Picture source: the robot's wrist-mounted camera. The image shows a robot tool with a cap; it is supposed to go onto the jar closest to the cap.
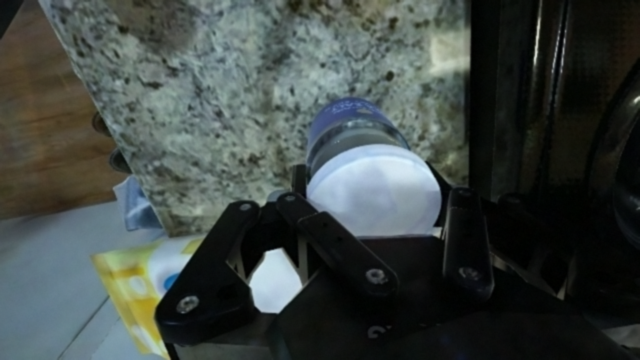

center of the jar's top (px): [362, 184]
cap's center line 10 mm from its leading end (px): [372, 214]
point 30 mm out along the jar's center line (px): [372, 213]
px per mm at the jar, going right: 1.8
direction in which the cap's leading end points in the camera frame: [-0.05, -0.56, 0.82]
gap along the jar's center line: 14.8 mm
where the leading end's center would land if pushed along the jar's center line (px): [364, 188]
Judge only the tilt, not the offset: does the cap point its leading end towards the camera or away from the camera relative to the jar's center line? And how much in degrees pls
towards, 9 deg
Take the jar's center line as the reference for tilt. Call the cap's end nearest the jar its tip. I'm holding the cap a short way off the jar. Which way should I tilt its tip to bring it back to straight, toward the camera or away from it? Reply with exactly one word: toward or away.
away
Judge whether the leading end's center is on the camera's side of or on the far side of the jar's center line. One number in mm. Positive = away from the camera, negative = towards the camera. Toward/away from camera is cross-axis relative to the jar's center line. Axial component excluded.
2.9
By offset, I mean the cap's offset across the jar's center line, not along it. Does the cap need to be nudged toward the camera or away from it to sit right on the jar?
Toward it
